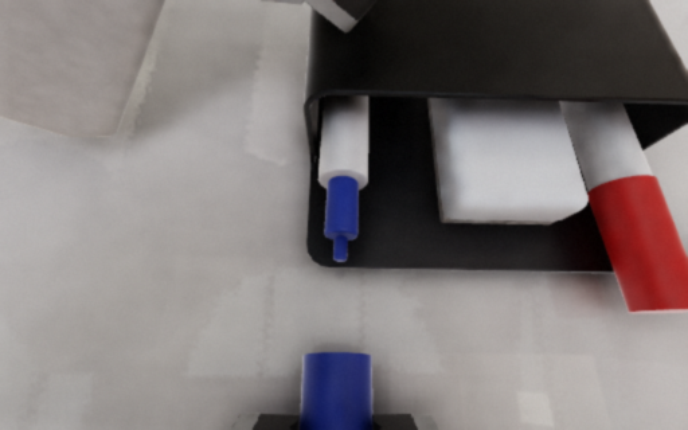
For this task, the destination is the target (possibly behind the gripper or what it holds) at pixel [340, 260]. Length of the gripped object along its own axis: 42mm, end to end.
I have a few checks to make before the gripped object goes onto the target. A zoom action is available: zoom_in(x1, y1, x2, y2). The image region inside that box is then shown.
zoom_in(230, 180, 480, 430)
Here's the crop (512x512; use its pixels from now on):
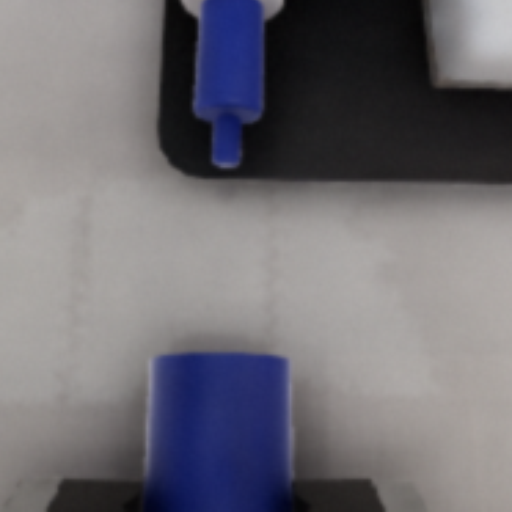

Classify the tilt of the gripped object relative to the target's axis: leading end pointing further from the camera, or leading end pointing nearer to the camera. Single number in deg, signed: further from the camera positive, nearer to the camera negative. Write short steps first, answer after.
If it were straight, the gripped object would be seen about 94° from end-on
It's seen about 85° from end-on
Its tail end leans 94 - 85 = 9° nearer to the camera, so its leading end points further from the camera
=> +9
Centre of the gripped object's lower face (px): (220, 360)
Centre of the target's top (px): (226, 165)
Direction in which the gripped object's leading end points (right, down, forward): [0.01, -0.86, 0.50]
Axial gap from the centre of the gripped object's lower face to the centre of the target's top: 27.1 mm
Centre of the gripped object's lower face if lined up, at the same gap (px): (221, 359)
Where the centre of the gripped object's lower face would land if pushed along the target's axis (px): (225, 162)
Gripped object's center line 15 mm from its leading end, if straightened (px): (217, 491)
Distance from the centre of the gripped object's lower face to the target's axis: 2.0 mm
